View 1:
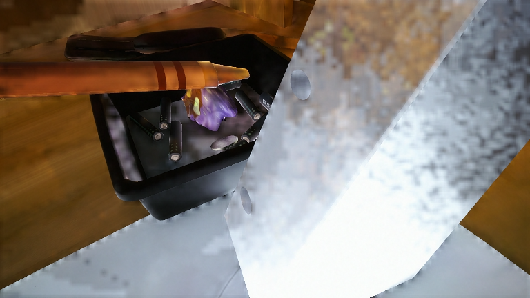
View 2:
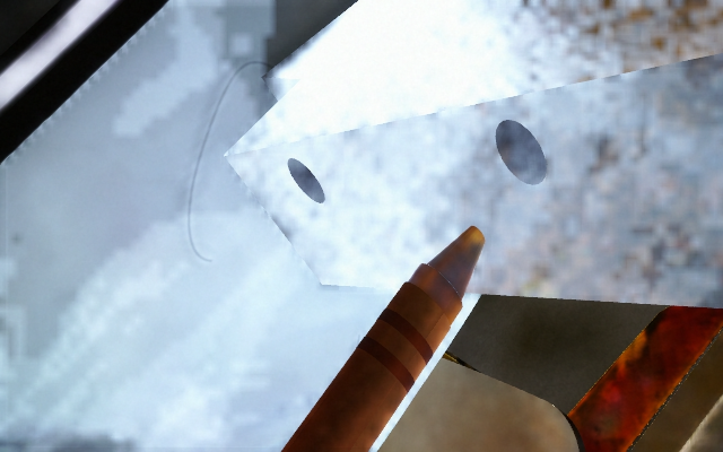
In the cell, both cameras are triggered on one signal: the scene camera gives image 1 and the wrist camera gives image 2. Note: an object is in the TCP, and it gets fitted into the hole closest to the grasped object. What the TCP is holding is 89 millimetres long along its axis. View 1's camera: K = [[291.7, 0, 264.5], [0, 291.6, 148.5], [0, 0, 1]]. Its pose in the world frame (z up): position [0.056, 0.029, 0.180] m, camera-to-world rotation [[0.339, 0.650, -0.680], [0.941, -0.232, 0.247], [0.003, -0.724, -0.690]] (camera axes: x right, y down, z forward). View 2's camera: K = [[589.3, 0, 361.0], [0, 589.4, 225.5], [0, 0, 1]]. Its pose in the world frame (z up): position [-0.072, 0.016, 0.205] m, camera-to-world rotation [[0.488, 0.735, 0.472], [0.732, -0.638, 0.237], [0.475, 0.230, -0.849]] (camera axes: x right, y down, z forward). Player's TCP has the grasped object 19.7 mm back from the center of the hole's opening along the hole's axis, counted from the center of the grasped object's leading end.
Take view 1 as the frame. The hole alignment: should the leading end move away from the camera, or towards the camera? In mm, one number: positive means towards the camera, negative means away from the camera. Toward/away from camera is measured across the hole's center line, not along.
-0.6
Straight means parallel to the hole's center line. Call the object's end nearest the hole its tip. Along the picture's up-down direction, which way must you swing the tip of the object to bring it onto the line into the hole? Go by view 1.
Downward
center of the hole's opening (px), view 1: (299, 84)
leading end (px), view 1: (247, 73)
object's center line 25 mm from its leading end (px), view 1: (159, 75)
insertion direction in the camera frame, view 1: [0.87, 0.05, 0.49]
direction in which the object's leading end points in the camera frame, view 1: [0.89, -0.14, 0.43]
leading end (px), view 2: (478, 233)
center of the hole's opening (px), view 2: (520, 153)
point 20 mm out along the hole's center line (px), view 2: (474, 232)
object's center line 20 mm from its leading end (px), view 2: (407, 335)
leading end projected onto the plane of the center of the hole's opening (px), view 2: (523, 155)
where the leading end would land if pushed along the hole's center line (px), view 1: (300, 83)
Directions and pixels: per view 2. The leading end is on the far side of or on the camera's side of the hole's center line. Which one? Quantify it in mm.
0.1 mm to the far side
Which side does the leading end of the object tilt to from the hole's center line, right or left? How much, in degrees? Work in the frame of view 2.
4 deg right
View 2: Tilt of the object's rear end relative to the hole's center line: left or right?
left
